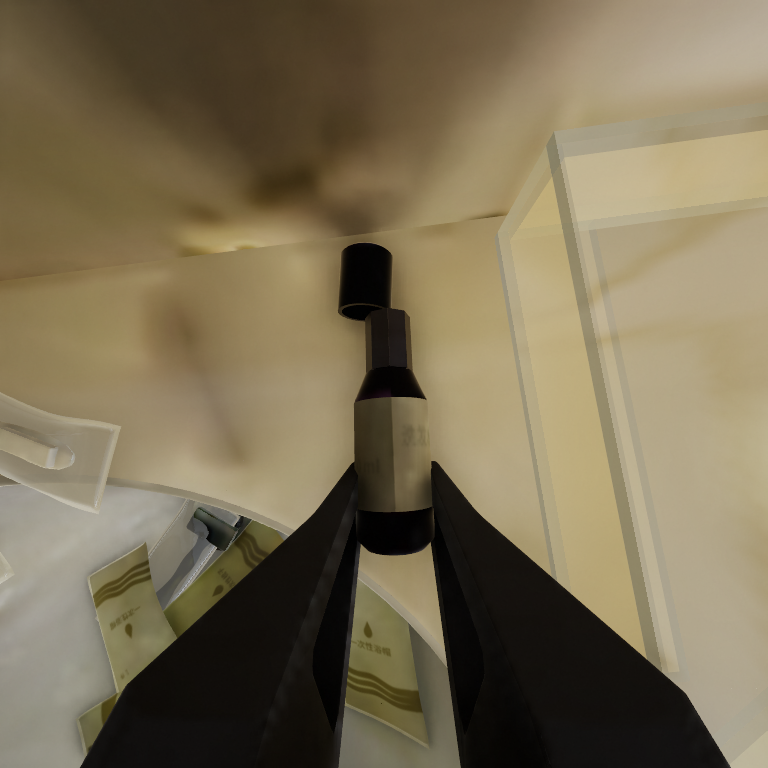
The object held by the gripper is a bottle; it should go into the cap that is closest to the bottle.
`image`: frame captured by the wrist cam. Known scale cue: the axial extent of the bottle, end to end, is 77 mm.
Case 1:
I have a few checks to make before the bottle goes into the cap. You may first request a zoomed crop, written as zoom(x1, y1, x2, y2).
zoom(260, 250, 520, 510)
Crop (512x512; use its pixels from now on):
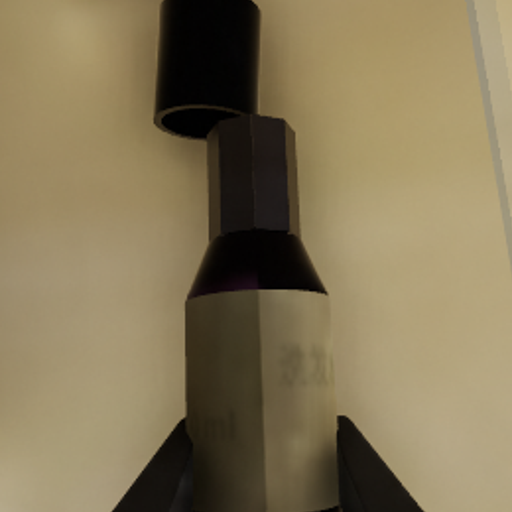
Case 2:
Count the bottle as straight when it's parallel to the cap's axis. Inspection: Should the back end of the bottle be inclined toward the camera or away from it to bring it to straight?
The back end should be inclined 6° away from the camera.
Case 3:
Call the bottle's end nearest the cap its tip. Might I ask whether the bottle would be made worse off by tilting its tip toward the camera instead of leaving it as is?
No
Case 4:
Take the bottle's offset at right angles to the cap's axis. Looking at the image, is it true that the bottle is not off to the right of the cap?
No
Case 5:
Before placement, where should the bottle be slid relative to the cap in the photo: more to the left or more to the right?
It should be slid more to the left.
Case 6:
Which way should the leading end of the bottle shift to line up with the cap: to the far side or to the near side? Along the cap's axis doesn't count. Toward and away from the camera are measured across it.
far side
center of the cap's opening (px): (206, 124)
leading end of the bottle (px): (251, 134)
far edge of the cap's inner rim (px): (207, 138)
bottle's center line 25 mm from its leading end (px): (255, 263)
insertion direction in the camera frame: [0.03, -0.99, 0.11]
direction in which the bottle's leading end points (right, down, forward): [-0.03, -0.98, 0.22]
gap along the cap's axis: 4.2 mm
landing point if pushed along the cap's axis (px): (251, 112)
